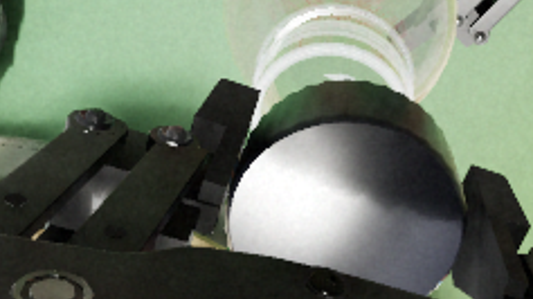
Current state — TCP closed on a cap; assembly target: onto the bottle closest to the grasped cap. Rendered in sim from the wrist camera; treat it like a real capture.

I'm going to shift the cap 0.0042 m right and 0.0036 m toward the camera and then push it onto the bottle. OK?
No. That move goes the wrong way. Tilt the cap's rear end 5.5° away from the camera, pivoting on its leading end. Shift the cap 0.0042 m left and 0.0036 m toward the camera. Then push it straight on.
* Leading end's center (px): [348, 181]
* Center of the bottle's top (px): [331, 122]
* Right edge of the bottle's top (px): [412, 128]
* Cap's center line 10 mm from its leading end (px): [347, 207]
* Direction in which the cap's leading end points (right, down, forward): [-0.06, -0.42, 0.91]
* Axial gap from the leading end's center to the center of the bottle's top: 0.0165 m
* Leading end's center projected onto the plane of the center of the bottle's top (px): [350, 139]
